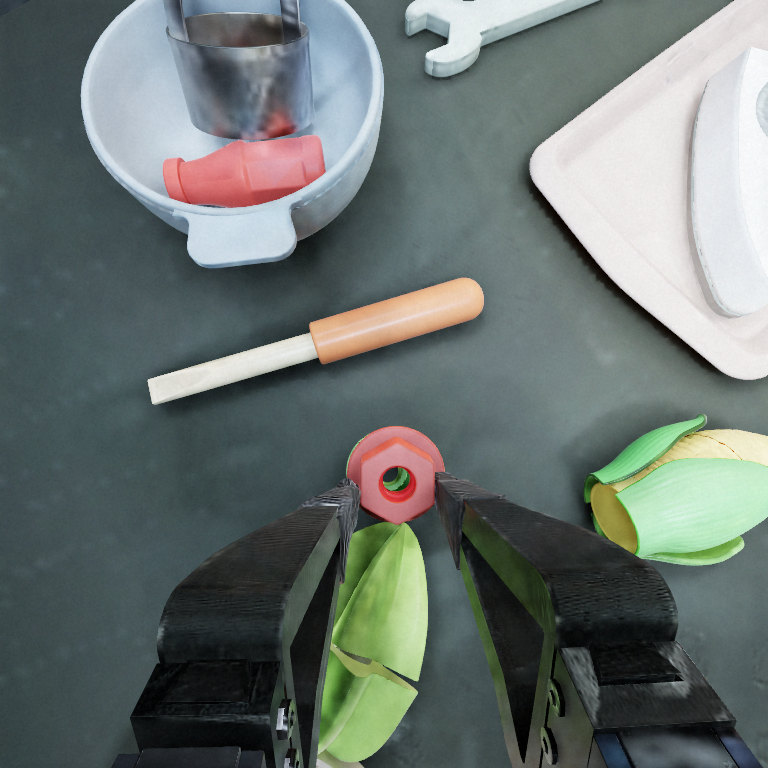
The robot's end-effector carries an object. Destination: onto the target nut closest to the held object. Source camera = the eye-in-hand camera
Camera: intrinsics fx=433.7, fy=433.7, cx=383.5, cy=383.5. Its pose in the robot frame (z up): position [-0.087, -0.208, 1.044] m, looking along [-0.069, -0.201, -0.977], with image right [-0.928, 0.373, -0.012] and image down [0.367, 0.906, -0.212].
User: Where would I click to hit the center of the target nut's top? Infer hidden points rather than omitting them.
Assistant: [387, 470]
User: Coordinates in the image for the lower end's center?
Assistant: [395, 473]
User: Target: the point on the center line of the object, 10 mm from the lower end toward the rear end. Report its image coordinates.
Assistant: [397, 481]
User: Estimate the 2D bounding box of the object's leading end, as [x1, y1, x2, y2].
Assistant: [347, 425, 443, 520]
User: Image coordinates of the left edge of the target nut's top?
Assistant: [345, 470]
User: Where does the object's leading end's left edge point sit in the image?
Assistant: [347, 474]
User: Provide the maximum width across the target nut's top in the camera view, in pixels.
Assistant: 85
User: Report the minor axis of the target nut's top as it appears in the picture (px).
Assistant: 82
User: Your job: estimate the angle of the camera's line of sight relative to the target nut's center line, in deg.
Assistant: 1
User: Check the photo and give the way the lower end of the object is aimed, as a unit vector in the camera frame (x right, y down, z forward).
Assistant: [-0.02, -0.06, 1.00]
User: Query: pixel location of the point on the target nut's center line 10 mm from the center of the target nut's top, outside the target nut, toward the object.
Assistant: [387, 470]
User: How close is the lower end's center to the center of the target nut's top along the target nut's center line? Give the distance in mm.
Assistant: Can't tell exactly from nearly end-on: probably 19 to 38 mm. A look from the side would settle it.
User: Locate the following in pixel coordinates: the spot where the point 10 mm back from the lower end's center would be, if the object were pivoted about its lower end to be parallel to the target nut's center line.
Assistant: [396, 473]
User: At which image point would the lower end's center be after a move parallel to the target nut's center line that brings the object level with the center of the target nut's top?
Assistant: [394, 474]
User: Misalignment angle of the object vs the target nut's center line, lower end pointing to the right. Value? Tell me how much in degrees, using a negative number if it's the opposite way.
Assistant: -2
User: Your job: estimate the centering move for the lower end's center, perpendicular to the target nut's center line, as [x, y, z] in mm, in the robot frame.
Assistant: [2.3, -2.5, 0.0]
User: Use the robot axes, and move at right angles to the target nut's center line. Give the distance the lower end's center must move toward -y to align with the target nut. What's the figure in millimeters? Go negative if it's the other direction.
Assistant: 2.5
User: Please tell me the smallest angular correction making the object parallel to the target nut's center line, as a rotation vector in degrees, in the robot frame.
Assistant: [15, -4, 0]
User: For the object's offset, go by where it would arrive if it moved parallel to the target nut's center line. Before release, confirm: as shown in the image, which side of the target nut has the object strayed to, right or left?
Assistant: Right
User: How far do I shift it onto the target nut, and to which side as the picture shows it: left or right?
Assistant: 3.1 mm to the left
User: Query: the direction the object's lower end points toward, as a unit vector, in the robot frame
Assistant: [-0.08, -0.27, -0.96]
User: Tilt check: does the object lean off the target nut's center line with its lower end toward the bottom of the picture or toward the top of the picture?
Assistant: up
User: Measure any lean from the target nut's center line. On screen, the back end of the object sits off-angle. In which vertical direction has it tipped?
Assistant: Down
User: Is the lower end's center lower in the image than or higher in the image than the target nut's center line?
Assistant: lower
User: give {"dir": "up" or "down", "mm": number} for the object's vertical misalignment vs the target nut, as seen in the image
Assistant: {"dir": "down", "mm": 1.5}
